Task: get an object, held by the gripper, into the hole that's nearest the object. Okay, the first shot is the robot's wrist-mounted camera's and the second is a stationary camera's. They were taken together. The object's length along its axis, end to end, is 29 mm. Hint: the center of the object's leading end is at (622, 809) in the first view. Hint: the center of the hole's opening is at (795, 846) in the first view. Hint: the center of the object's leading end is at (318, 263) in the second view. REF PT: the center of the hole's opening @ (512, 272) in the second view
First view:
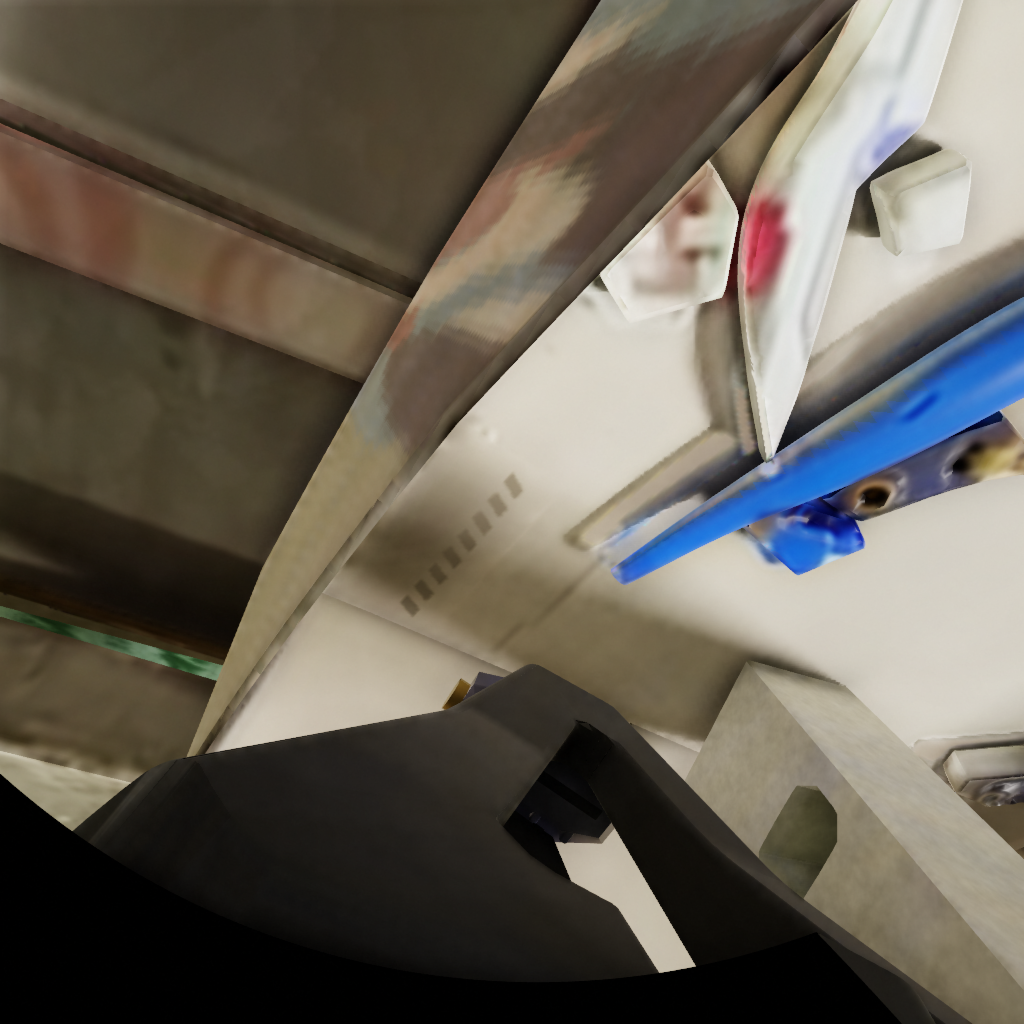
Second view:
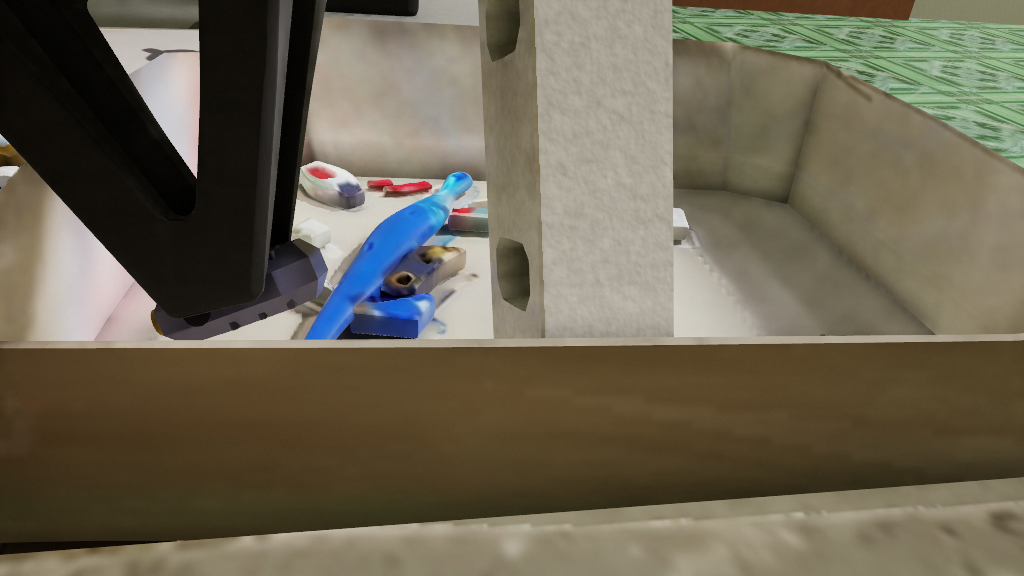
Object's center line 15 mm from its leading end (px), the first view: (532, 748)
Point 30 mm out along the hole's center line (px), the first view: (623, 811)
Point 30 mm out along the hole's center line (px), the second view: (339, 287)
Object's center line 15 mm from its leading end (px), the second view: (235, 294)
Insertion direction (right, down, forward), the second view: [0.95, -0.09, 0.28]
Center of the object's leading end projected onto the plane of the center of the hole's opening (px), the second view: (505, 249)
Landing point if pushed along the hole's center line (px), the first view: (818, 850)
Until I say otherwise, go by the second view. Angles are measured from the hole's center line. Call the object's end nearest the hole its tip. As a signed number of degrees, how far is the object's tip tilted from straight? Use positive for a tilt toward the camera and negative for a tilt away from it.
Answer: +15.5°
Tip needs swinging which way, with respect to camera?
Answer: Away from the camera.
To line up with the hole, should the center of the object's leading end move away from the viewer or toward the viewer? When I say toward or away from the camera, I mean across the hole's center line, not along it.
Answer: Toward
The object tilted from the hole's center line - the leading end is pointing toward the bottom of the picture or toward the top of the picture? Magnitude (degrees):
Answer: 15.7 degrees up
